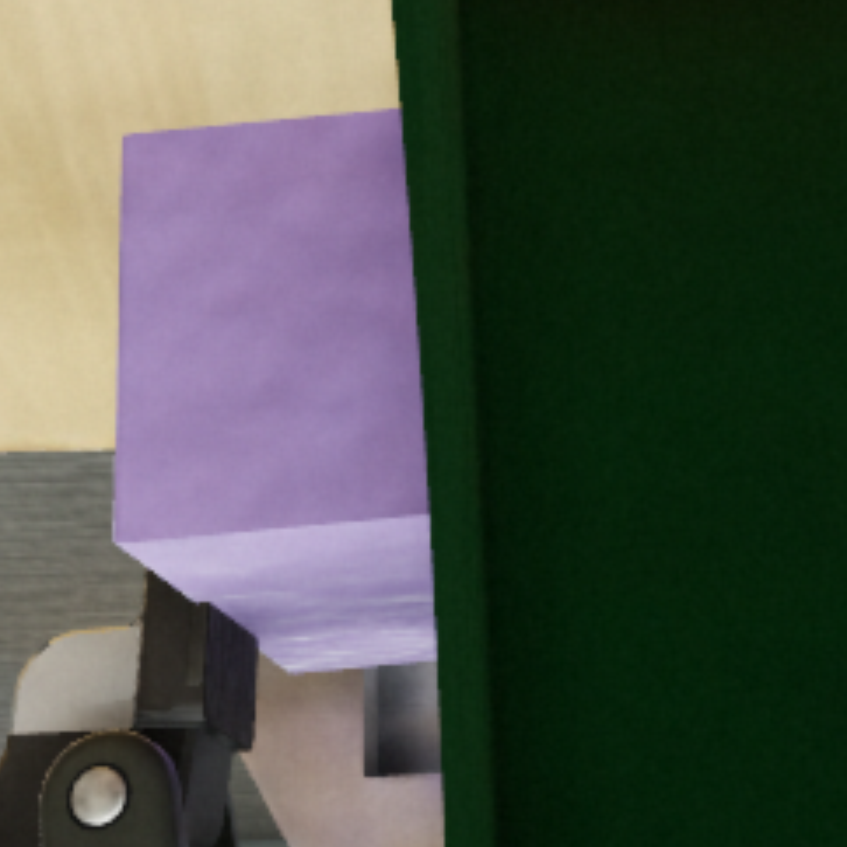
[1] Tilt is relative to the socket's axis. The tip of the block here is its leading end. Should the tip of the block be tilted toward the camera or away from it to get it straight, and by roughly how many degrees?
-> Toward the camera, 13.4°
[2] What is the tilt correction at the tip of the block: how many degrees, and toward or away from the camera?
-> 13.4° toward the camera
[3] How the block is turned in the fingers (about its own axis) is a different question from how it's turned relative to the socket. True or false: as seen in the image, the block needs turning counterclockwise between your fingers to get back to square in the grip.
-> False
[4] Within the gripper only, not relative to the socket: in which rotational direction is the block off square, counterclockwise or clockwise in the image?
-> Counterclockwise
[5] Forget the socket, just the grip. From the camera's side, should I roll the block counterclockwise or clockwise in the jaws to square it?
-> clockwise
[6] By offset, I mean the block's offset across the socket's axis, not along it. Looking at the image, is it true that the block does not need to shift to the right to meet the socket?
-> No
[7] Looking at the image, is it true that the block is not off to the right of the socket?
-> Yes
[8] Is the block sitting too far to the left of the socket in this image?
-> Yes
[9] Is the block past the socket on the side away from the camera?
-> Yes
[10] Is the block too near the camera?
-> No
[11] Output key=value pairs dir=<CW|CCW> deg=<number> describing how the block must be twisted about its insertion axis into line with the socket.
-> dir=CW deg=1.8
